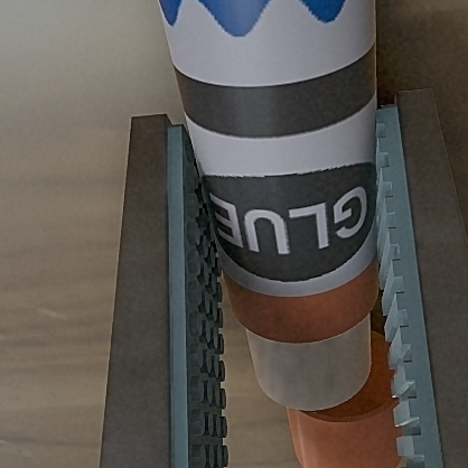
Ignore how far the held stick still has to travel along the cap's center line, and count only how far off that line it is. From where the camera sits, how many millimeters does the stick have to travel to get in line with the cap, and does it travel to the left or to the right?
5.9 mm, to the right

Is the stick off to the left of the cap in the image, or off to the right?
It's off to the left.

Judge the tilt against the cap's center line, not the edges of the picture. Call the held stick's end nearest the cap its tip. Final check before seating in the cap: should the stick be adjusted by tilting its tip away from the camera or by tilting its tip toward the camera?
It should be adjusted by tilting its tip 2° toward the camera.

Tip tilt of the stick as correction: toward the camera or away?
As correction, the tip should be tilted 2° toward the camera.

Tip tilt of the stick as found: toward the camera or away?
As found, the tip is tilted 2° away from the camera.

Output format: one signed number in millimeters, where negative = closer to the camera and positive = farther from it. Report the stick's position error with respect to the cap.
-2.3

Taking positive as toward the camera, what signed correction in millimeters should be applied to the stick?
-2.3 mm
